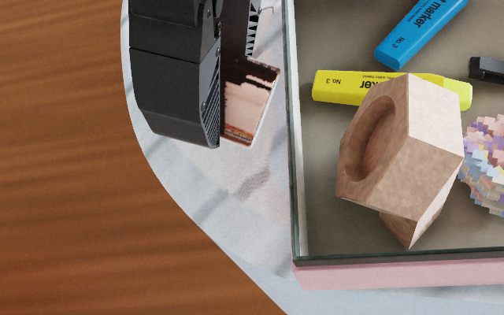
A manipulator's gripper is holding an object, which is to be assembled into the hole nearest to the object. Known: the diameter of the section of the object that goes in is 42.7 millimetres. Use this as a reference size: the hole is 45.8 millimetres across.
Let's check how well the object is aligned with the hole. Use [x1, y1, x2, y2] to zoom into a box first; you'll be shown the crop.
[190, 50, 440, 300]
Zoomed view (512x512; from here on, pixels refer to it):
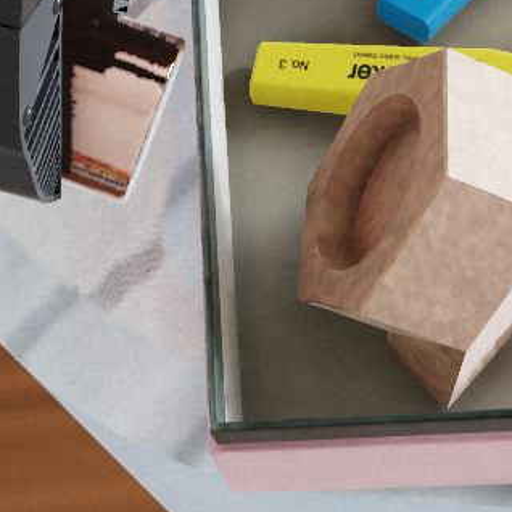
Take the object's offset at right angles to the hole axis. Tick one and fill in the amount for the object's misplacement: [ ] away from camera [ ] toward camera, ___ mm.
Away from camera, 6.6 mm
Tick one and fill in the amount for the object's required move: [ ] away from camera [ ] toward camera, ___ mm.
Toward camera, 6.6 mm
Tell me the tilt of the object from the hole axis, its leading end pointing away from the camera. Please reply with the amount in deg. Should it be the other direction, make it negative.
-11.8
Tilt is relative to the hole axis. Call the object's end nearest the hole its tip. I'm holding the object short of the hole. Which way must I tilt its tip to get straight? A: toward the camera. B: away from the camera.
B
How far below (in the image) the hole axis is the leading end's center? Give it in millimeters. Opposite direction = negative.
4.8
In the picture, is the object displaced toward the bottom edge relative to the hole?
Yes
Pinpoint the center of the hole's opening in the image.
(364, 182)
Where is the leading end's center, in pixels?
(155, 123)
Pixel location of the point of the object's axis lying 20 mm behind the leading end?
(78, 94)
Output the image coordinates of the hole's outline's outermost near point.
(405, 196)
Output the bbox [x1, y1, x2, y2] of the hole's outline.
[317, 94, 420, 270]
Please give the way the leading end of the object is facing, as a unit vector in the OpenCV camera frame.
[0.93, 0.36, -0.03]
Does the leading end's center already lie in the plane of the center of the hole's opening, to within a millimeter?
No
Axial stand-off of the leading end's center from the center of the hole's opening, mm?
52.7 mm
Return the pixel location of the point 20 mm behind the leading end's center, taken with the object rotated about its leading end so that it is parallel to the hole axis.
(78, 94)
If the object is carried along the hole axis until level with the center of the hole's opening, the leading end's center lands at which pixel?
(347, 196)
